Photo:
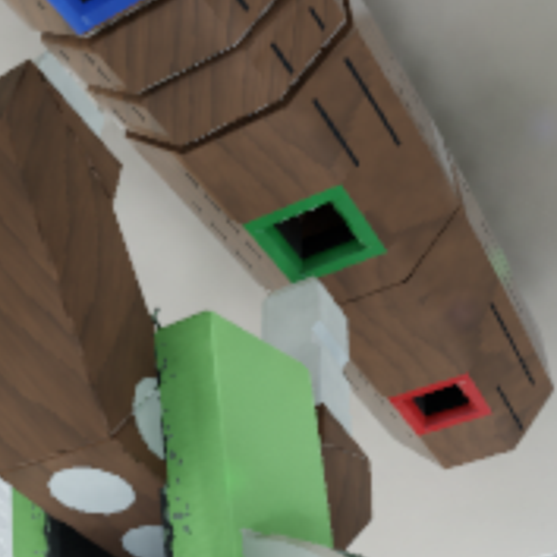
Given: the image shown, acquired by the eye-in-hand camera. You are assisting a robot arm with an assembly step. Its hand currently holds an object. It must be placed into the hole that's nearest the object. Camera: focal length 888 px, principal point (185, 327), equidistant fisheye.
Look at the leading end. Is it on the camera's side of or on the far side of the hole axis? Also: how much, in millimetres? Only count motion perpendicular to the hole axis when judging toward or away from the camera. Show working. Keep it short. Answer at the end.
Leading end at (304, 297), hole at (316, 238)
Gap along the axis ≈ 10.5 mm
Pushed straight in, it lands at (302, 256)
Its miss has a component of 17.0 px away from the camera
Scale that way ≈ 3.47 px/mm
Offset = 17.0 / 3.47 = 4.9 mm
Answer: 4.9 mm to the far side
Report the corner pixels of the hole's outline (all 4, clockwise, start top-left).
(266, 229), (332, 202), (364, 247), (301, 271)
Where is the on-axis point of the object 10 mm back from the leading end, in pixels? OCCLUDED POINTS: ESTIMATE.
(304, 336)
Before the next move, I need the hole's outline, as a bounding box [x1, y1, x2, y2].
[266, 202, 364, 271]
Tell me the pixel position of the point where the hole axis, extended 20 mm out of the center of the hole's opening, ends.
(321, 319)
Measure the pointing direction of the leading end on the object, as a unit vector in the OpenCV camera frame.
[0.09, -0.74, 0.67]
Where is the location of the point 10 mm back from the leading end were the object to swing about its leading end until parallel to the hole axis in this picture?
(306, 339)
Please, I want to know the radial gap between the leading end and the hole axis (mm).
5.7
